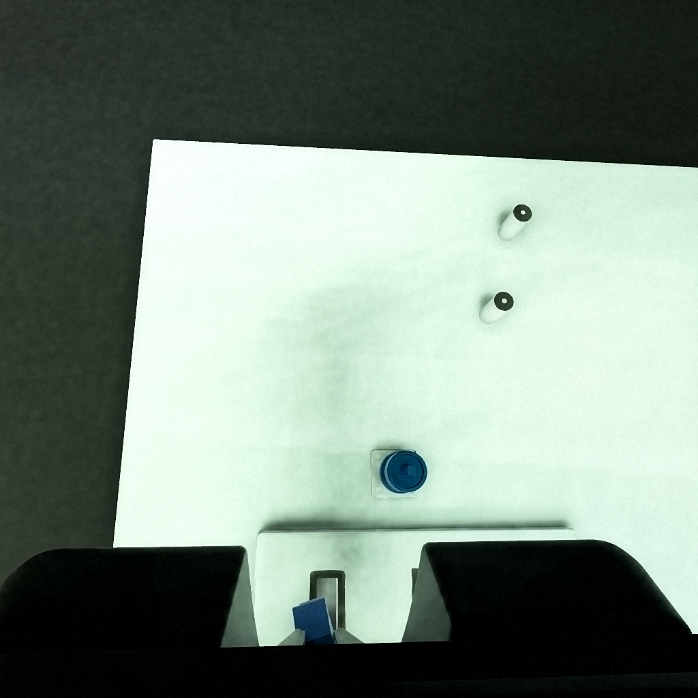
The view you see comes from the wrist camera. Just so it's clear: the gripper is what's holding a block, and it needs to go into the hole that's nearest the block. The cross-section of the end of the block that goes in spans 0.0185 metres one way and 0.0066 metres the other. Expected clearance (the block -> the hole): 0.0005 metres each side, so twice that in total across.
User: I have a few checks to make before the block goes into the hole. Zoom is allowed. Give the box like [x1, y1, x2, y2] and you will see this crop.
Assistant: [240, 540, 390, 690]
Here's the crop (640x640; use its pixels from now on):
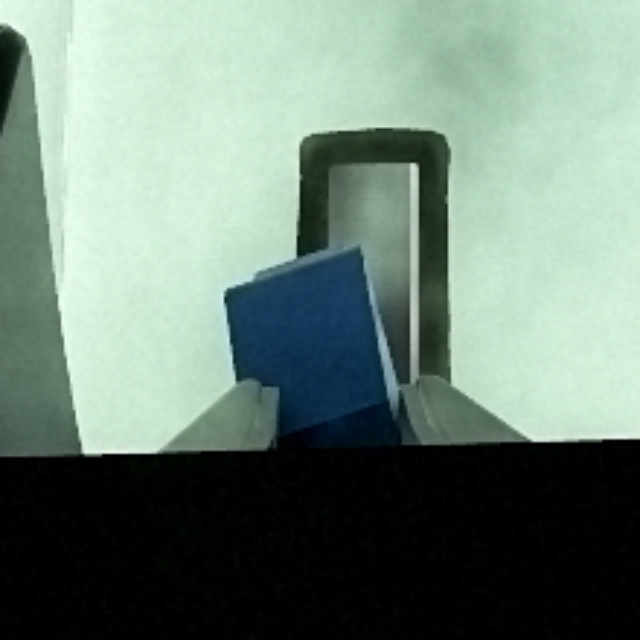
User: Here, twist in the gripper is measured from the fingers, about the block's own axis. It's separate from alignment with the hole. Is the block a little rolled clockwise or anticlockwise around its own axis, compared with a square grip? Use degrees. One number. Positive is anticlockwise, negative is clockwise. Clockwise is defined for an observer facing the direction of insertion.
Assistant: 16
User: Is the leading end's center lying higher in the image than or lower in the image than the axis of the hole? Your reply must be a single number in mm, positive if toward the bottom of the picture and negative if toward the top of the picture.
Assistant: 2.3
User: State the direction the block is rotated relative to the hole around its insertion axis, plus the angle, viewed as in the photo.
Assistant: counterclockwise, 16°
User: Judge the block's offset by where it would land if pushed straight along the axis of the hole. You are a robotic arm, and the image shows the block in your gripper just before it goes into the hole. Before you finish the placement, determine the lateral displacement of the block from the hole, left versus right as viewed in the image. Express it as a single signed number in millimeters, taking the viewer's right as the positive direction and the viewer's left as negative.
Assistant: -3.9 mm
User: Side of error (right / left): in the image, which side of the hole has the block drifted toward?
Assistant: Left
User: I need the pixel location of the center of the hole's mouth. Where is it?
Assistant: [373, 293]
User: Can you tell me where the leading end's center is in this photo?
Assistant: [333, 392]
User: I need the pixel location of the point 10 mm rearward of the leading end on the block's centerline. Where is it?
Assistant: [335, 433]
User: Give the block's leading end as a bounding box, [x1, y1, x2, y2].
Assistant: [254, 243, 413, 546]
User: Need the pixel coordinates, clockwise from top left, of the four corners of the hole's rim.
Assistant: [327, 164], [420, 162], [419, 426], [324, 429]
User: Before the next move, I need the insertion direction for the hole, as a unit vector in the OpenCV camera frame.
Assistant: [-0.09, 0.25, 0.96]
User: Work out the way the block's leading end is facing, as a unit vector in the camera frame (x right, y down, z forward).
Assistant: [-0.07, 0.24, 0.97]
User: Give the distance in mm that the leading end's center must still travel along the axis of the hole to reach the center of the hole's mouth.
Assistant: Can't tell exactly from nearly end-on: probably 12 to 33 mm. A look from the side would settle it.
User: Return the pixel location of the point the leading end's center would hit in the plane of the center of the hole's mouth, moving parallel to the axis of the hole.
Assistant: [324, 326]
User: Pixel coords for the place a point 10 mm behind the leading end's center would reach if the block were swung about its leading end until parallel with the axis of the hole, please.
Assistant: [338, 432]
